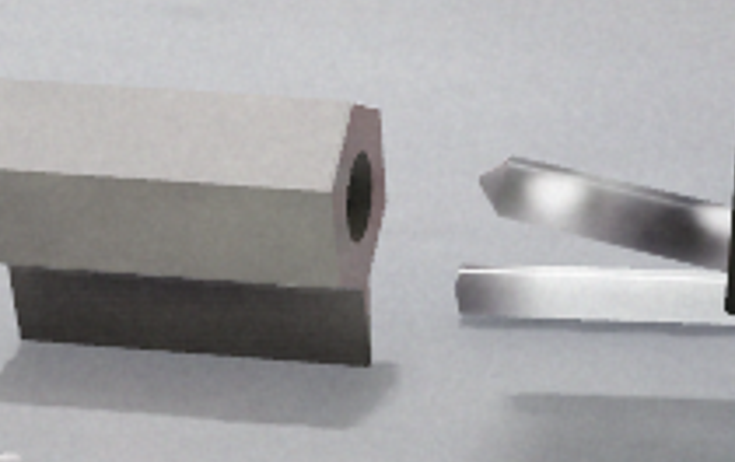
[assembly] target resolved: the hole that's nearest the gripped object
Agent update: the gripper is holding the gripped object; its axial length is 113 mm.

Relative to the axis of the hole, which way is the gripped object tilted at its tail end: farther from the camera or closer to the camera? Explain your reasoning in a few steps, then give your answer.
If it were straight, the gripped object would be seen about 76° from end-on
It's seen about 82° from end-on
Its tail end leans 82 - 76 = 6° farther from the camera, so its leading end points closer to the camera
Answer: Farther
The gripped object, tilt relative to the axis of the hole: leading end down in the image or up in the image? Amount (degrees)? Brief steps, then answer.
Leading end at (479, 179)
20 mm back along its center line: (638, 217)
If it were straight, that would be at (640, 190)
The difference has a component of 27.6 px down in the image
At about 8.29 px/mm, that's 27.6 / 8.29 = 3.3 mm
Its tail end leans asin(3.3 / 20) = 9° that way, so its leading end points up in the image
Answer: Up, 9°
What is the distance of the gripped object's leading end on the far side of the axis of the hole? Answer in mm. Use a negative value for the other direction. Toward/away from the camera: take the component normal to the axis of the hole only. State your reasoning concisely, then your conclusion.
Leading end at (479, 179), hole at (359, 197)
Gap along the axis ≈ 14.4 mm
Pushed straight in, it lands at (365, 171)
Its miss has a component of 3.7 px farther from the camera
Scale that way ≈ 2.17 px/mm
Offset = 3.7 / 2.17 = 1.7 mm
Answer: +1.7
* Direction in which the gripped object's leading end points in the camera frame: [-0.96, -0.23, 0.17]
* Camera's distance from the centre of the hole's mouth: 62.9 cm
